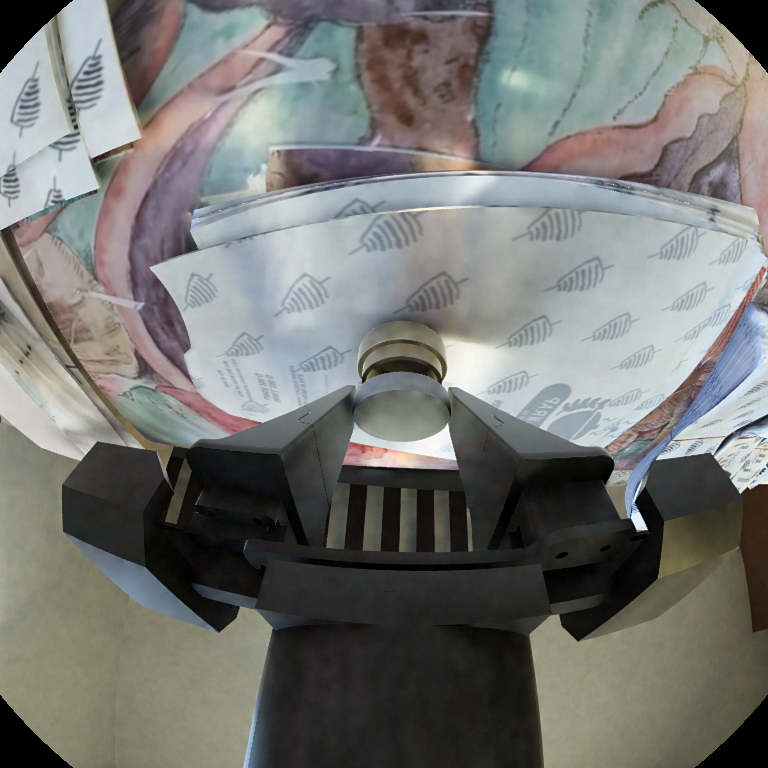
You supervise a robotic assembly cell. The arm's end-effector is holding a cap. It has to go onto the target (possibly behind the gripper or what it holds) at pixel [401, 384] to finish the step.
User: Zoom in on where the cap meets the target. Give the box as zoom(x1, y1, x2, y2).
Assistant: zoom(280, 280, 450, 450)
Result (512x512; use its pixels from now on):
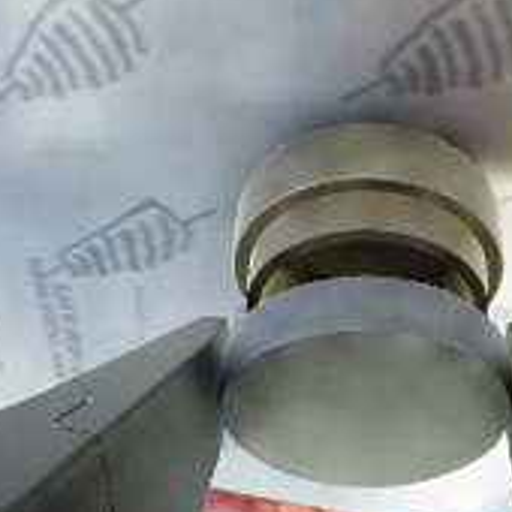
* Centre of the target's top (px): [367, 314]
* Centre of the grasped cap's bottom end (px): [366, 368]
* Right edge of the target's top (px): [489, 316]
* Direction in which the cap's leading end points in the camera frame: [0.04, -0.78, 0.62]
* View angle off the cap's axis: 54.8 degrees
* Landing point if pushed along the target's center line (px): [367, 326]
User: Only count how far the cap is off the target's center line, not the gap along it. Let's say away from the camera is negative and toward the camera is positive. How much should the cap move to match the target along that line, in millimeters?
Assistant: +3 mm
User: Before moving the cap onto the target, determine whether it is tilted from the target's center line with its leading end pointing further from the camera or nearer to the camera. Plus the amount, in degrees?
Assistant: Nearer, 0.6 degrees
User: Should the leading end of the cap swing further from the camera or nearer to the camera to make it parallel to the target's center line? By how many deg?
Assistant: Further, 0.6 degrees
